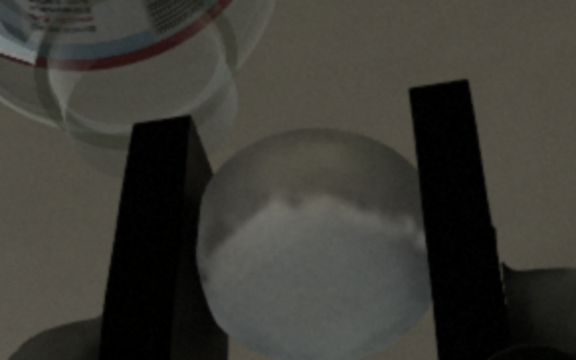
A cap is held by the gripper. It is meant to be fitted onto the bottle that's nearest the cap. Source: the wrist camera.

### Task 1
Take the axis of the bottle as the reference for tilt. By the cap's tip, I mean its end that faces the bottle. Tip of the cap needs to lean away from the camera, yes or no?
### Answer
No
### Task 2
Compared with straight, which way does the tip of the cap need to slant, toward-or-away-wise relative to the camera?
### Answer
Toward the camera
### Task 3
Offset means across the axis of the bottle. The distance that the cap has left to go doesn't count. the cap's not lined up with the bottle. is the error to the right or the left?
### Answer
to the right
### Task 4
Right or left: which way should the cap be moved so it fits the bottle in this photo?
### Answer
left
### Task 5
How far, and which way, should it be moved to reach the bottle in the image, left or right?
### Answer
14 mm left
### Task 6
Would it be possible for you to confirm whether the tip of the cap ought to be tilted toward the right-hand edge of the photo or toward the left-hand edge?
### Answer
It ought to be tilted toward the left-hand edge.
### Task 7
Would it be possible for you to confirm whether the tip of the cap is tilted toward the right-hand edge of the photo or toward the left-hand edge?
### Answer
It is tilted toward the right-hand edge.
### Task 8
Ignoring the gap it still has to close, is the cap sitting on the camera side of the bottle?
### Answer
No
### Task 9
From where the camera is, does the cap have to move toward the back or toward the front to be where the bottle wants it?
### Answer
front
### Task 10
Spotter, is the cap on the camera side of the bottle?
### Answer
No
